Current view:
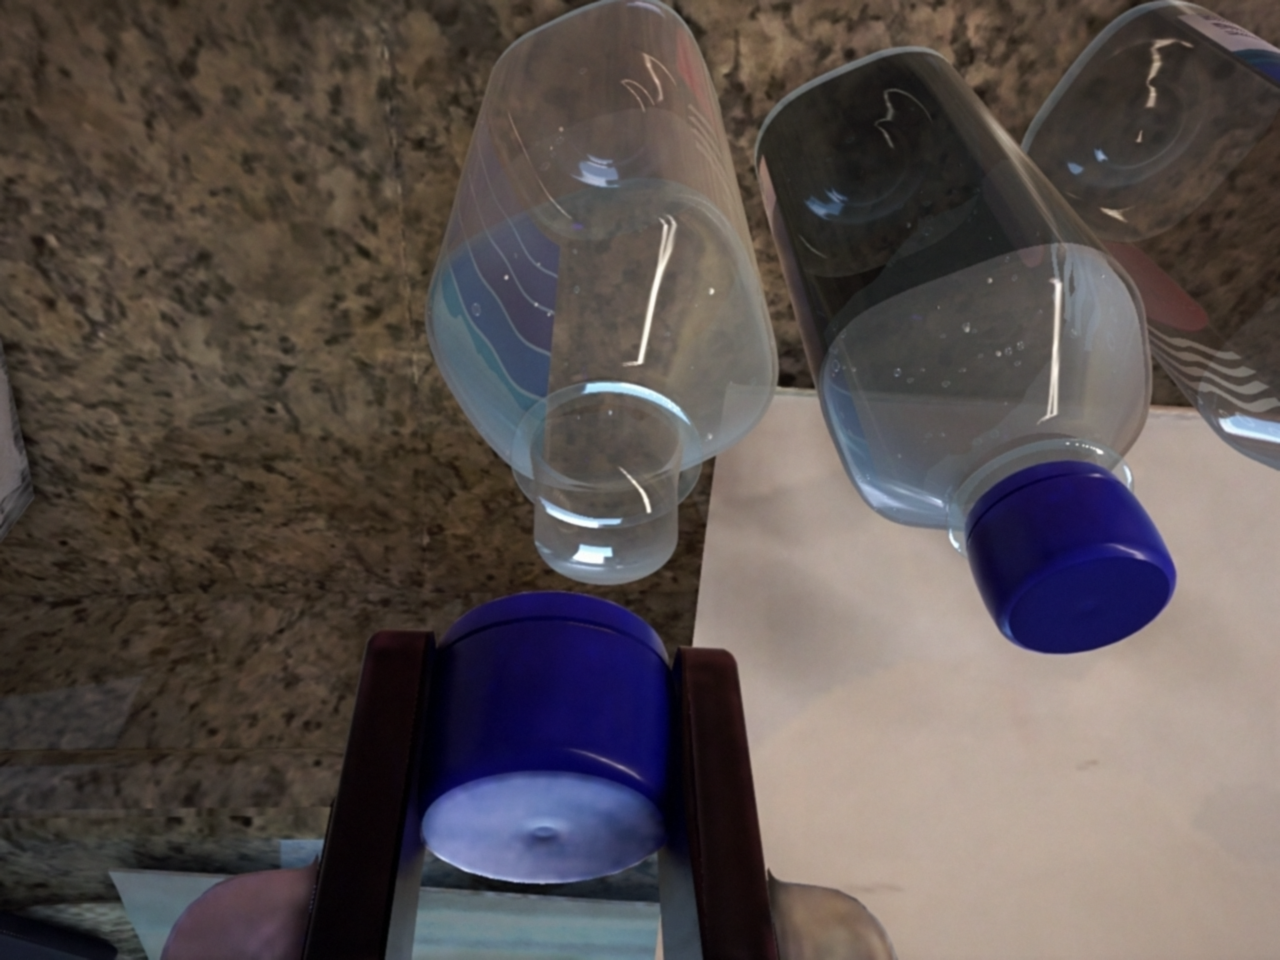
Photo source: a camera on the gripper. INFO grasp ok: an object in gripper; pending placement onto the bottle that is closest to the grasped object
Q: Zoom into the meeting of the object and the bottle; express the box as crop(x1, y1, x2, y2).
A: crop(240, 240, 910, 910)
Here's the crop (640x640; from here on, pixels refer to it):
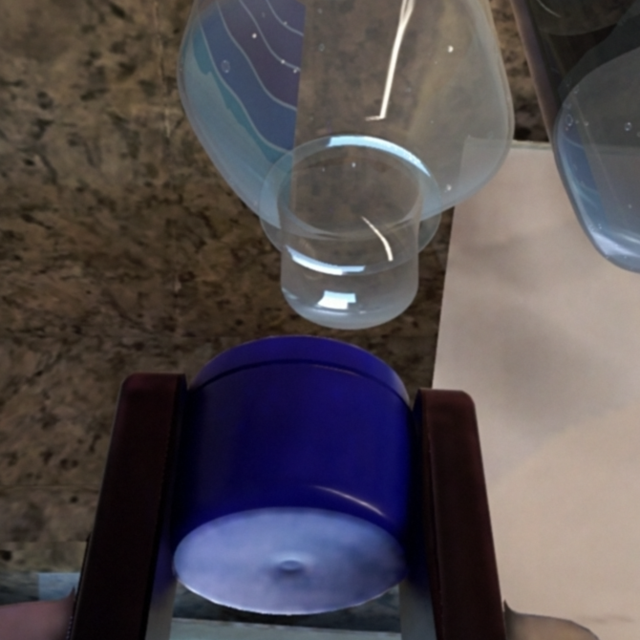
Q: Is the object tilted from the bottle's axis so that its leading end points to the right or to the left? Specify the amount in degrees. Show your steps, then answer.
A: Leading end at [298, 402]
20 mm back along its center line: [291, 550]
If it were straight, that would be at [290, 550]
The difference has a component of 1.4 px to the right
At about 8.94 px/mm, that's 1.4 / 8.94 = 0.2 mm
Its back end leans asin(0.2 / 20) = 1° that way, so its leading end points to the left
=> 1° left
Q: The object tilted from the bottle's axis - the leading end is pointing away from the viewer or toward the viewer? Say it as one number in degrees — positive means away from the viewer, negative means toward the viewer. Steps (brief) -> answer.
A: If it were straight, the object would be seen about 55° from end-on
It's seen about 54° from end-on
Its back end leans 55 - 54 = 1° toward the viewer, so its leading end points away from the viewer
=> +1
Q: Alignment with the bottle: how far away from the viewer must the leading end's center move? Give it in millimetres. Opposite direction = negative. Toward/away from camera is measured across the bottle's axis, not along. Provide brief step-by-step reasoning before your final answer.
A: Leading end at [298, 402], bottle at [349, 284]
Gap along the axis ≈ 30.8 mm
Pushed straight on, it lands at [308, 239]
Its miss has a component of 44.6 px toward the viewer
Scale that way ≈ 4.39 px/mm
Offset = 44.6 / 4.39 = 10.2 mm
=> +10.2
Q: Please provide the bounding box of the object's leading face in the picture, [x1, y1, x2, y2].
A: [186, 331, 408, 463]
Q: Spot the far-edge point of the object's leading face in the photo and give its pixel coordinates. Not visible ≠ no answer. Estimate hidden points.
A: [299, 463]
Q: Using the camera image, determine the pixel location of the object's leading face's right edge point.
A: [409, 404]
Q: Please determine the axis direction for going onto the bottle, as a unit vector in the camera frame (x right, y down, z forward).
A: [-0.02, -0.68, 0.73]
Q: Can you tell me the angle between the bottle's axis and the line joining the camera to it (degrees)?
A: 47
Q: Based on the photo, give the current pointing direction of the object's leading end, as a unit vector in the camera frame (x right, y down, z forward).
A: [-0.03, -0.68, 0.73]
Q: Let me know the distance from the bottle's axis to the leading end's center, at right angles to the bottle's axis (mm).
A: 12.2
